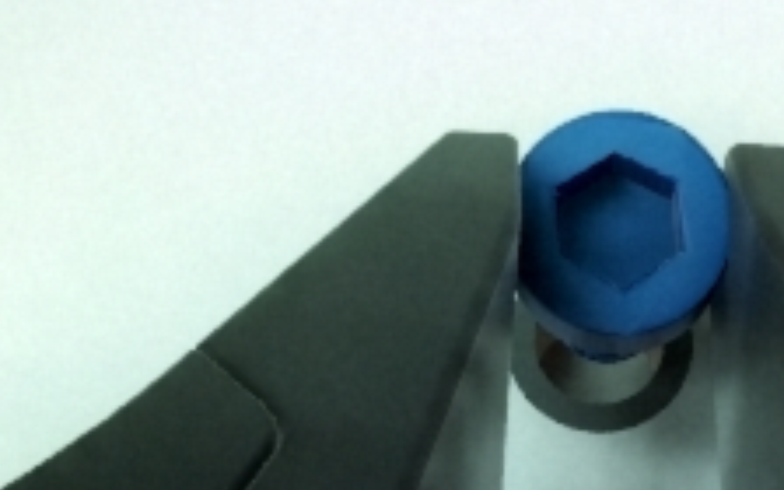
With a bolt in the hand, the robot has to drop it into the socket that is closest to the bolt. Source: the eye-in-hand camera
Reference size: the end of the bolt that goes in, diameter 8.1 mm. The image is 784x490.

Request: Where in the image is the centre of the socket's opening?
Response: (599, 341)

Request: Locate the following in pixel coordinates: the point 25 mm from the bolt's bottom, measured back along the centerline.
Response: (617, 231)

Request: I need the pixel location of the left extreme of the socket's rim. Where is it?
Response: (534, 333)

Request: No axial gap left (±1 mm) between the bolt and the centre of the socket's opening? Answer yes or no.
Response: Yes

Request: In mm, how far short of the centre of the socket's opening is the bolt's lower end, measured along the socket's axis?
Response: 0.9 mm

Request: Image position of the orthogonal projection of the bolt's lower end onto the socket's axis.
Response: (599, 336)

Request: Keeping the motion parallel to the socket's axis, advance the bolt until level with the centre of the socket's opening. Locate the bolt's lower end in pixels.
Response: (606, 307)

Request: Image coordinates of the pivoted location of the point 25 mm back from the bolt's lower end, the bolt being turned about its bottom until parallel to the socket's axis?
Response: (623, 154)

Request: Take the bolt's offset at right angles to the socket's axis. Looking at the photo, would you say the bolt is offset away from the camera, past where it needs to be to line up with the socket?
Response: Yes

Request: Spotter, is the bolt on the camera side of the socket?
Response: No

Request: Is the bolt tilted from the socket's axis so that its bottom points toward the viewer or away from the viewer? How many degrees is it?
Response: Away, 10°
